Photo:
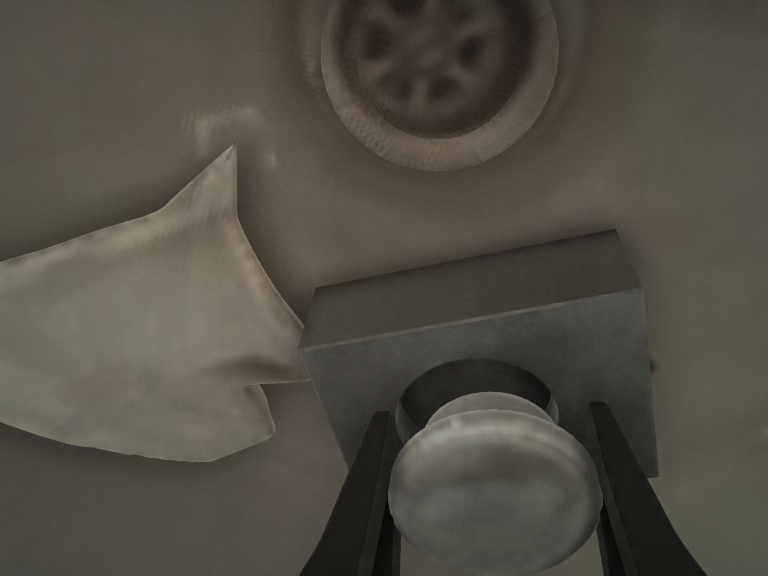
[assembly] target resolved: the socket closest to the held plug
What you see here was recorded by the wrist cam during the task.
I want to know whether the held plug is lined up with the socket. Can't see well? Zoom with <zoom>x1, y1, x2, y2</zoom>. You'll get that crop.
<zoom>320, 196, 700, 576</zoom>
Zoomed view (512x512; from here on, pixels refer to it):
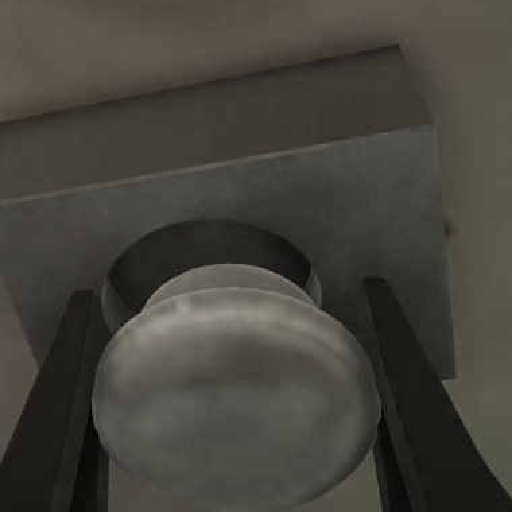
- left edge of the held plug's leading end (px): x=135, y=341
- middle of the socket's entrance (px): x=210, y=304
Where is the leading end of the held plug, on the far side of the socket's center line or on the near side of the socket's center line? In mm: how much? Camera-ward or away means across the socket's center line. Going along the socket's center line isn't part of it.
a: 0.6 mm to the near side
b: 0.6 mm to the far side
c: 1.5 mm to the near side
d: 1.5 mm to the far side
c
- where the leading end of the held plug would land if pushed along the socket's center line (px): x=226, y=296
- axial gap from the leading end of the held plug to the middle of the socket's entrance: 9.7 mm
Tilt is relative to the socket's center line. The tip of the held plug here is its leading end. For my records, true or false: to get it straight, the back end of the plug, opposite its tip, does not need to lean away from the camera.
False
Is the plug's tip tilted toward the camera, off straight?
No.
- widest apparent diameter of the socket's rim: 220 px
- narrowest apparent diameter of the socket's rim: 161 px
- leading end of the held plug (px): x=229, y=338
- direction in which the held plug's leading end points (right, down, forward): [0.10, -0.48, 0.87]
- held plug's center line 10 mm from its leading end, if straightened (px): x=233, y=386
